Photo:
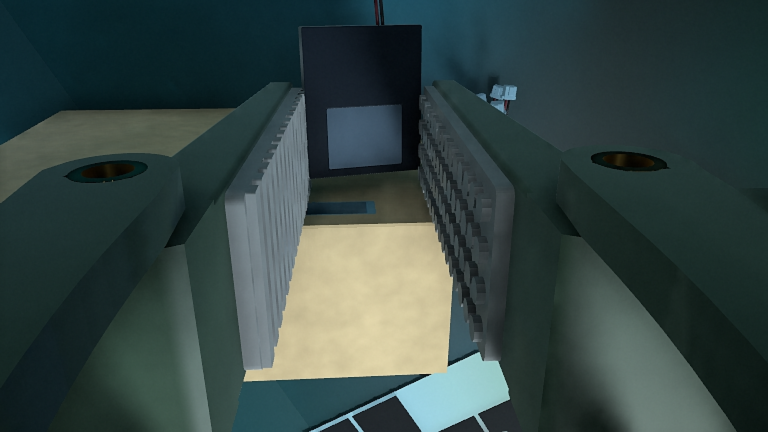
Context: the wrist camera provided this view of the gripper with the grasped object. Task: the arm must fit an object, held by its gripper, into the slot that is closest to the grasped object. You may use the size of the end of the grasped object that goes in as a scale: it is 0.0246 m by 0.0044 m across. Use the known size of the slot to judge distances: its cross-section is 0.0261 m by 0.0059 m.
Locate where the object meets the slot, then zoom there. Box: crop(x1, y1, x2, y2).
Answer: crop(180, 0, 540, 360)
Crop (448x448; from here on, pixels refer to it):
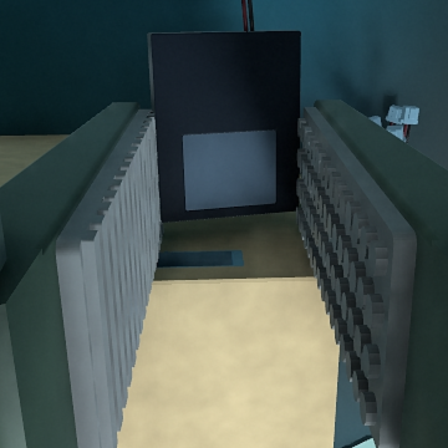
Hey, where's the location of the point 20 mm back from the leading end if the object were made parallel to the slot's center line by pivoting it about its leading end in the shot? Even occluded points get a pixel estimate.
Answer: (227, 99)
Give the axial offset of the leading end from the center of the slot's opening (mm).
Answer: 5.5
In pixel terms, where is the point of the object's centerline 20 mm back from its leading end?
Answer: (226, 97)
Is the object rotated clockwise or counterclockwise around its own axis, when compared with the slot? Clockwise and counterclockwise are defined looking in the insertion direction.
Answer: Counterclockwise
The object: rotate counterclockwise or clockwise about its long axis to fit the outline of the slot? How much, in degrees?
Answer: 12 degrees clockwise
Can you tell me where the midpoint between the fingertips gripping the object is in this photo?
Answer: (229, 173)
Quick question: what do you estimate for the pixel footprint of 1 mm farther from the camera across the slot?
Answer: 2.4
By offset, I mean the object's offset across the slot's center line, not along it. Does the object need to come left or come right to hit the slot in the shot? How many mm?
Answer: Left, 12.7 mm
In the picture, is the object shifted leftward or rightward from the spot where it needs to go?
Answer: It's shifted rightward.
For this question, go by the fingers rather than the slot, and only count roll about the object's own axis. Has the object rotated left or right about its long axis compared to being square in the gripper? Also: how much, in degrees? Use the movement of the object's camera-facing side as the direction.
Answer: 13 degrees right
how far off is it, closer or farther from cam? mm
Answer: farther, 6.7 mm
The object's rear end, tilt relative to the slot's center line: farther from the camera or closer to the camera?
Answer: Farther
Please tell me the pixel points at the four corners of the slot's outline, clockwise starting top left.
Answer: (81, 254), (233, 251), (234, 265), (76, 269)
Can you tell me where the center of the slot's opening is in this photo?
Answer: (156, 259)
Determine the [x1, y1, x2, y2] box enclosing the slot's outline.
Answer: [76, 251, 234, 269]
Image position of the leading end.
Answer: (228, 213)
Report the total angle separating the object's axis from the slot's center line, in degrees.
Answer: 5
